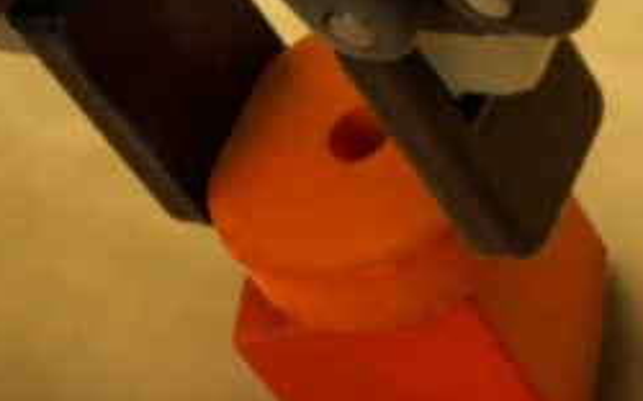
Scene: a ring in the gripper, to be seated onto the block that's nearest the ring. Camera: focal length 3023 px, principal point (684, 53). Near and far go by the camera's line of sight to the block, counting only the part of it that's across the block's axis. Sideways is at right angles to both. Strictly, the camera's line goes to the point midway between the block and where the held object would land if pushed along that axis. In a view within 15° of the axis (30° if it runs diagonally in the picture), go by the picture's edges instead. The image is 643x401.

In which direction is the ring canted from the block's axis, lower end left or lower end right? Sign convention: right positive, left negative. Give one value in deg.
3
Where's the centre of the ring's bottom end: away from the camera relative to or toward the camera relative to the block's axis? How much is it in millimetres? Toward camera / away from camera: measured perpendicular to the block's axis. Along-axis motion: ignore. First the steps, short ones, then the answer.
Lower end at (403, 187), block at (366, 201)
Gap along the axis ≈ 1.8 mm
Pushed straight on, it lands at (410, 198)
Its miss has a component of 21.7 px toward the camera
Scale that way ≈ 6.12 px/mm
Offset = 21.7 / 6.12 = 3.5 mm
So: 3.5 mm toward
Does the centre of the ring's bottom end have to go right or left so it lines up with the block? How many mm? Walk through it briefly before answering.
Lower end at (403, 187), block at (366, 201)
Gap along the axis ≈ 1.8 mm
Pushed straight on, it lands at (410, 198)
Its miss has a component of 38.4 px right
Scale that way ≈ 9.34 px/mm
Offset = 38.4 / 9.34 = 4.1 mm
So: 4.1 mm left
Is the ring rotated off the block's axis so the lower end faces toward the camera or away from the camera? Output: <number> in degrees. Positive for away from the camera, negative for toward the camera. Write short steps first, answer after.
If it were straight, the ring would be seen about 49° from end-on
It's seen about 45° from end-on
Its back end leans 49 - 45 = 4° toward the camera, so its lower end points away from the camera
So: 4
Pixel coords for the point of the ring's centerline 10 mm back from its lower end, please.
(363, 133)
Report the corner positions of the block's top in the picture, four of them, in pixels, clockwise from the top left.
(272, 115), (501, 64), (469, 296), (225, 344)
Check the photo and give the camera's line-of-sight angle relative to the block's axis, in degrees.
49
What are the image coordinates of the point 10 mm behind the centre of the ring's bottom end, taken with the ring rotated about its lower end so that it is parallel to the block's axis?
(364, 127)
